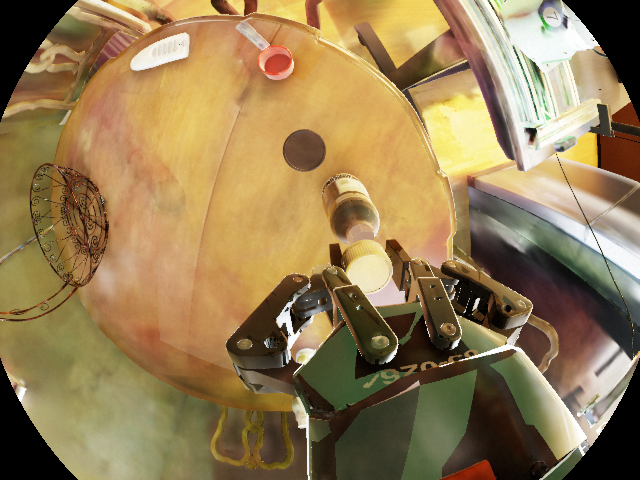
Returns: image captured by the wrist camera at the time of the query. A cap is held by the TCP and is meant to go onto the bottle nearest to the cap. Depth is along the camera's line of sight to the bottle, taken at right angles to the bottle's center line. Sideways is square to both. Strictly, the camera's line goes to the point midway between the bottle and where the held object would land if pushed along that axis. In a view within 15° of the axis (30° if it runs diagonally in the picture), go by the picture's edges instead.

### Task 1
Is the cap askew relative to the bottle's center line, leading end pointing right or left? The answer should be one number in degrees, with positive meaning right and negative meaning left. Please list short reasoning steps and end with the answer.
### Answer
Leading end at (363, 261)
20 mm back along its center line: (369, 275)
If it were straight, that would be at (369, 276)
The difference has a component of 0.5 px right
At about 1.56 px/mm, that's 0.5 / 1.56 = 0.3 mm
Its rear end leans asin(0.3 / 20) = 1° that way, so its leading end points left
Answer: -1
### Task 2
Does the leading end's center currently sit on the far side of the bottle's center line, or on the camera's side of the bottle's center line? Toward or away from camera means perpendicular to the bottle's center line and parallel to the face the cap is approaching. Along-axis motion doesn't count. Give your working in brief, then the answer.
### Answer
Leading end at (363, 261), bottle at (365, 244)
Gap along the axis ≈ 37.5 mm
Pushed straight on, it lands at (355, 239)
Its miss has a component of 8.1 px towards the camera
Scale that way ≈ 1.04 px/mm
Offset = 8.1 / 1.04 = 7.8 mm
Answer: Camera's side
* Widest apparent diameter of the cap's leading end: 46 px
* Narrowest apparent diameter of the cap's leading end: 40 px
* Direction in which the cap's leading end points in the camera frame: [-0.03, -0.39, 0.92]
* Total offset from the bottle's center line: 10.0 mm
